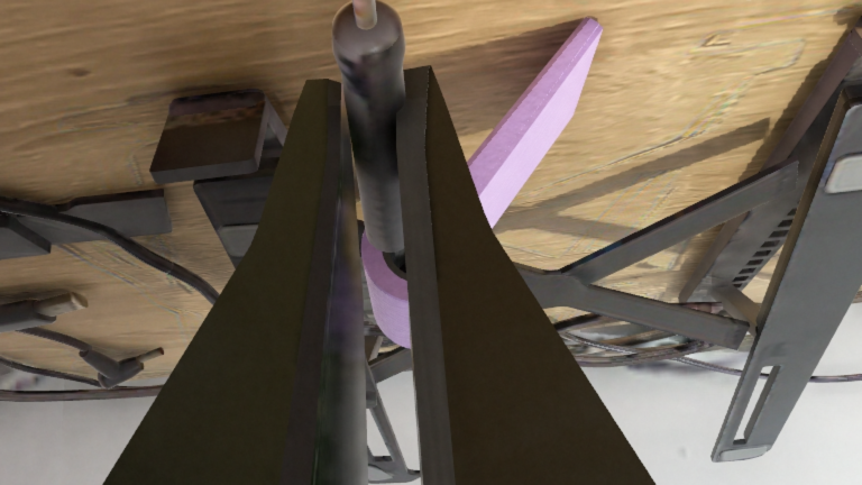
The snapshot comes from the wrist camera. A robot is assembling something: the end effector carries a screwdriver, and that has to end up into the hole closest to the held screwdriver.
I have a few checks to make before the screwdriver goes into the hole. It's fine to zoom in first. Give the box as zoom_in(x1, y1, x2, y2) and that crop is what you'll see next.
zoom_in(270, 180, 480, 390)
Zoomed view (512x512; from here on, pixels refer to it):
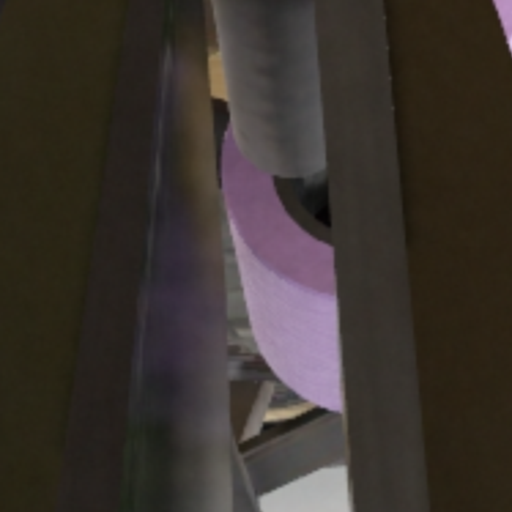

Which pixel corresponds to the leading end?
[293, 127]

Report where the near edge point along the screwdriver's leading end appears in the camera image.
[295, 183]

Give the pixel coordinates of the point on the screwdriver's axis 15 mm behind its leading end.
[283, 33]

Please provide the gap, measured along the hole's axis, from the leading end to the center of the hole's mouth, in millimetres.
18.2 mm

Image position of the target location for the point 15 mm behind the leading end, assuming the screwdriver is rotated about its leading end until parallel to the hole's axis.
[285, 44]

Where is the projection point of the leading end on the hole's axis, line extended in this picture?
[365, 75]

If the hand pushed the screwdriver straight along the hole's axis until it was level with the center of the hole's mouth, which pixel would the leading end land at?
[301, 208]

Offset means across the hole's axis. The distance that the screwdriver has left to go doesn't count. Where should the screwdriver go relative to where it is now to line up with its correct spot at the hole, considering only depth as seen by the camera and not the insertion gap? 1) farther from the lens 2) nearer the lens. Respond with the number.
1

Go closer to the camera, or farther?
Farther.

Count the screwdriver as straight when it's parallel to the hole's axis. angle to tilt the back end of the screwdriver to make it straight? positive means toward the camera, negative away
+3°

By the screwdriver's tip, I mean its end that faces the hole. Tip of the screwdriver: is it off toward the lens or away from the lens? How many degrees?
Toward the lens, 3°

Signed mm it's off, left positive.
5.1 mm

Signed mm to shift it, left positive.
-5.1 mm
